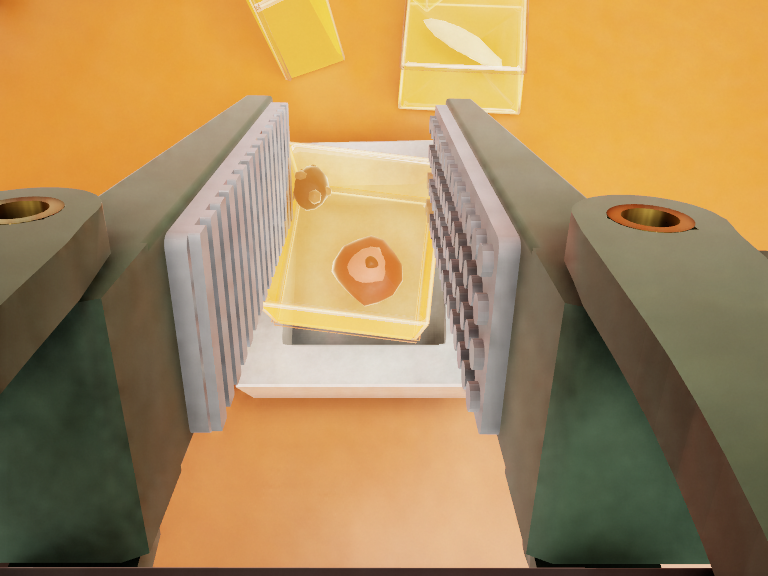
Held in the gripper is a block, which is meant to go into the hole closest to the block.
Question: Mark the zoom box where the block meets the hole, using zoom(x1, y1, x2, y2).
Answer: zoom(190, 160, 490, 460)
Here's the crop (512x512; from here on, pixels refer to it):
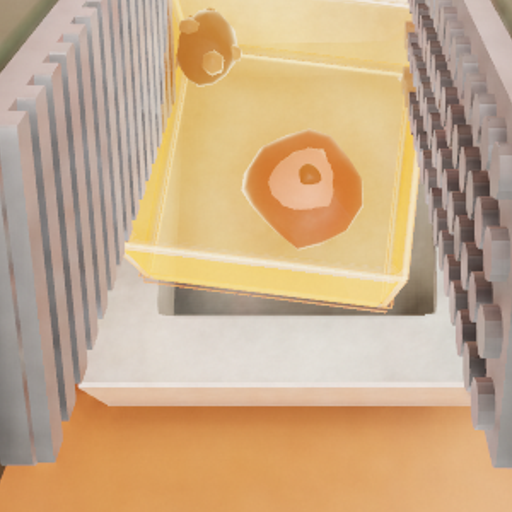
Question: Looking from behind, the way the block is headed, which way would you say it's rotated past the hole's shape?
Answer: Clockwise.
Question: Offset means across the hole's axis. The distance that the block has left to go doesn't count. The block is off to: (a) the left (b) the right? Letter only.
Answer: a
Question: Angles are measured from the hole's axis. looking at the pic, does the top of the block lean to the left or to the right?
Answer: right
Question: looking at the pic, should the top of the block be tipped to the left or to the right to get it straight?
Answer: left
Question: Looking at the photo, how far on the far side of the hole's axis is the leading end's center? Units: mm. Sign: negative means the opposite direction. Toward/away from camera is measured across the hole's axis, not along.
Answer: -0.4
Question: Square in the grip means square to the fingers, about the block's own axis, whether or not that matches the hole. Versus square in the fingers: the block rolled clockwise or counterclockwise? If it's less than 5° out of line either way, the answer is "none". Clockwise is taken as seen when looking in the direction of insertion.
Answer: Clockwise
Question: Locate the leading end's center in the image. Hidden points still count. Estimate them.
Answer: (283, 173)
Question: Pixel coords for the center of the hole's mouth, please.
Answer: (298, 173)
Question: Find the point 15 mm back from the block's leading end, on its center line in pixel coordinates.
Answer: (280, 119)
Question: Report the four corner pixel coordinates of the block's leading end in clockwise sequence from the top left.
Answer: (184, 41), (417, 69), (391, 315), (139, 284)
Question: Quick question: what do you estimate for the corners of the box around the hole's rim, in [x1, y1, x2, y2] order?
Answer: [156, 40, 437, 315]
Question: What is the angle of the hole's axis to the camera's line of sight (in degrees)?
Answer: 21°
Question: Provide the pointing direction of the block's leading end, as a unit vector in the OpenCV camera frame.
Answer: [-0.02, 0.33, 0.94]
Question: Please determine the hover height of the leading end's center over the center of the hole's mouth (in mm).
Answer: 2.6 mm
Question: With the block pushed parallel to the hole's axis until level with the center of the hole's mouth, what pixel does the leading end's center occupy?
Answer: (285, 180)
